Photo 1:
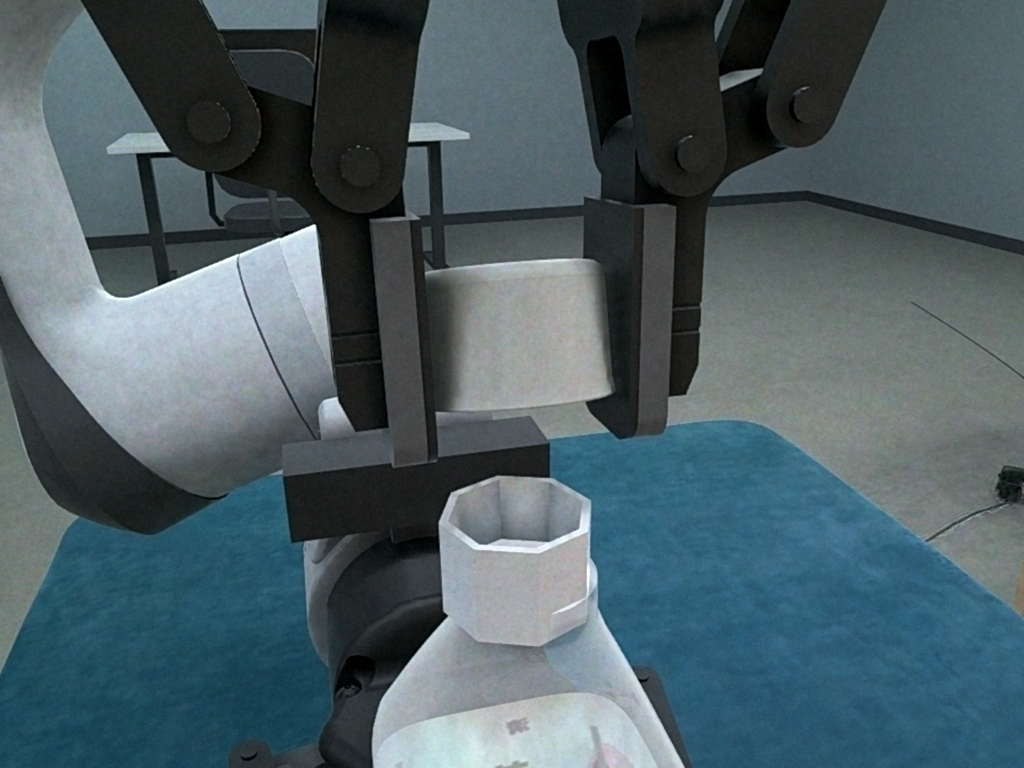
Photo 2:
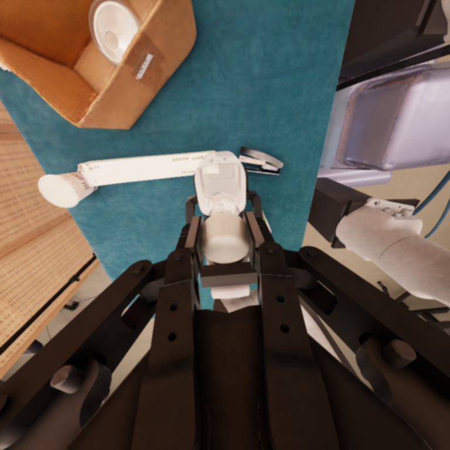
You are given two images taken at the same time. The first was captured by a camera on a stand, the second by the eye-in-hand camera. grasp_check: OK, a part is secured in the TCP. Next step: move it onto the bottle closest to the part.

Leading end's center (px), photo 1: (516, 398)
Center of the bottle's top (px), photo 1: (516, 510)
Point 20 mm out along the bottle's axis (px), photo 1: (515, 401)
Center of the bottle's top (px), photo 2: (224, 213)
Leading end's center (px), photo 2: (224, 228)
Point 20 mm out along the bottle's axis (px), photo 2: (225, 225)
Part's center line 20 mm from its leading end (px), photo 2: (225, 250)
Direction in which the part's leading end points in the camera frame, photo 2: [-0.05, -0.73, 0.69]
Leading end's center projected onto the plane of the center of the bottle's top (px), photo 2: (223, 216)
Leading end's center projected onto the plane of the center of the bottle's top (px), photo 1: (517, 501)
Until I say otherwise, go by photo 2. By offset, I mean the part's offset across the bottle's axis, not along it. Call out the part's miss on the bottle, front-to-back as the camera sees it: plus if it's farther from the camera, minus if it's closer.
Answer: +3.0 mm
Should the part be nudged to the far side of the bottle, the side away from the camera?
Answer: No
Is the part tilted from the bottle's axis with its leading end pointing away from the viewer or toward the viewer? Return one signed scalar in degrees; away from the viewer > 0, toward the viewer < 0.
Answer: -16.5
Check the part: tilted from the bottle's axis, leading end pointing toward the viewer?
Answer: Yes
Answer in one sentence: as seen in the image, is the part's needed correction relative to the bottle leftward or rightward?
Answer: Its needed correction is rightward.
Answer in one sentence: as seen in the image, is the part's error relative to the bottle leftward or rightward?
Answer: Its error is leftward.
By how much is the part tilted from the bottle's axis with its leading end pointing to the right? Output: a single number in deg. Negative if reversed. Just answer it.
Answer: -0.1
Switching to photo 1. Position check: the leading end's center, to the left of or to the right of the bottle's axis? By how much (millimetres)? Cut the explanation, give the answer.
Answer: Right, 0.3 mm
